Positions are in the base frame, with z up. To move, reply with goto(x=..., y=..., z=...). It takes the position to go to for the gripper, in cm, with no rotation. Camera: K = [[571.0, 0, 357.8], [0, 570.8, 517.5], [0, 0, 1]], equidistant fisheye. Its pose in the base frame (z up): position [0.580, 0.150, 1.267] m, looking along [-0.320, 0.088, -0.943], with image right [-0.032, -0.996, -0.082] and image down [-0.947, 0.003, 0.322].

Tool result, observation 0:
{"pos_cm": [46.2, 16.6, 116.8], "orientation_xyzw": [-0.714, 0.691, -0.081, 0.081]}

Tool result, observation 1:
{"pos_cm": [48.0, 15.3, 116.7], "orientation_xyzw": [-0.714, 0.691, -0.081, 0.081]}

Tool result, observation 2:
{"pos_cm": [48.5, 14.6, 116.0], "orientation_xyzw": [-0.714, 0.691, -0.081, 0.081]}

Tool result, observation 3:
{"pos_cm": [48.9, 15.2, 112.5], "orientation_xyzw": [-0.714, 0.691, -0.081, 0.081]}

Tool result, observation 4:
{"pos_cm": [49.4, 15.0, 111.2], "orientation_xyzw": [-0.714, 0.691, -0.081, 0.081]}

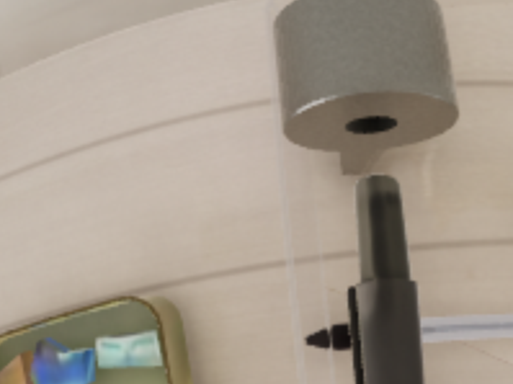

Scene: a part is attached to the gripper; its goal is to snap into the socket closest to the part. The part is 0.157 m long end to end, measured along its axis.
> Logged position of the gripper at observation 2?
[48.5, 14.6, 116.0]
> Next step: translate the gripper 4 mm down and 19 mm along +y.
goto(x=49.4, y=16.9, z=110.8)
